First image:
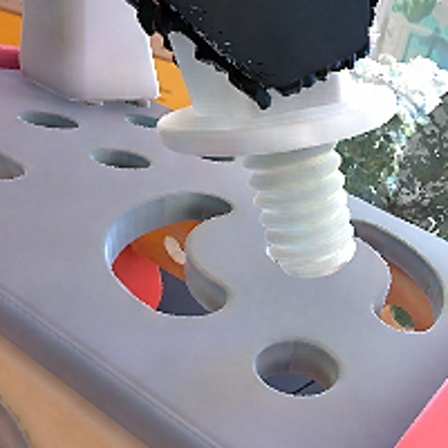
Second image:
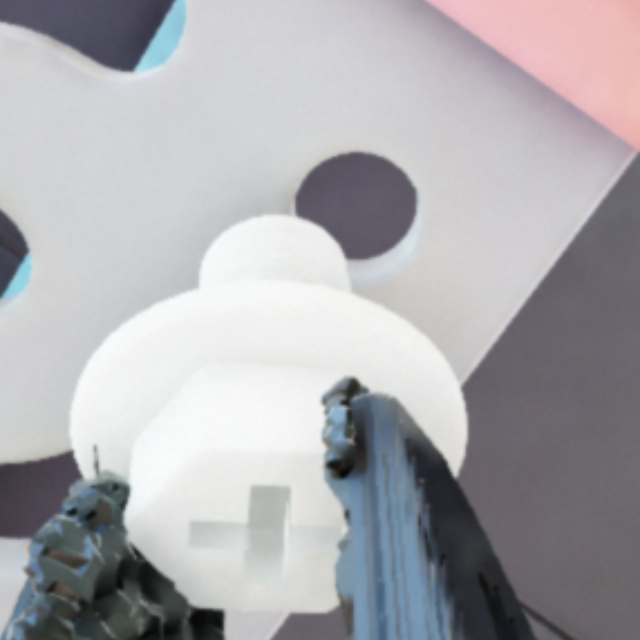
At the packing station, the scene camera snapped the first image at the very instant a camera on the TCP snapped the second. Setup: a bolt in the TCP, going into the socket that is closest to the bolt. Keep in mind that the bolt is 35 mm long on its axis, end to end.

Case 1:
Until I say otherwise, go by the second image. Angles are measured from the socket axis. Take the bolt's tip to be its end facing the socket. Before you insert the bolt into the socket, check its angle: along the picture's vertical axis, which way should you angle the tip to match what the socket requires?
Down
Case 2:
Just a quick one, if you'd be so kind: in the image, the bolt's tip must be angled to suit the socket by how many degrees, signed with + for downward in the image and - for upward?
+22°
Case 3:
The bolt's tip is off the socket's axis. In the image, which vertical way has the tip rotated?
Up
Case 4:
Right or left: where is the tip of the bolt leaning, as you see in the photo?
left
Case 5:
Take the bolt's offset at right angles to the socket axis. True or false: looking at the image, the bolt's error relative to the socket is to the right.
False
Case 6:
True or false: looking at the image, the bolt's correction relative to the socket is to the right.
True
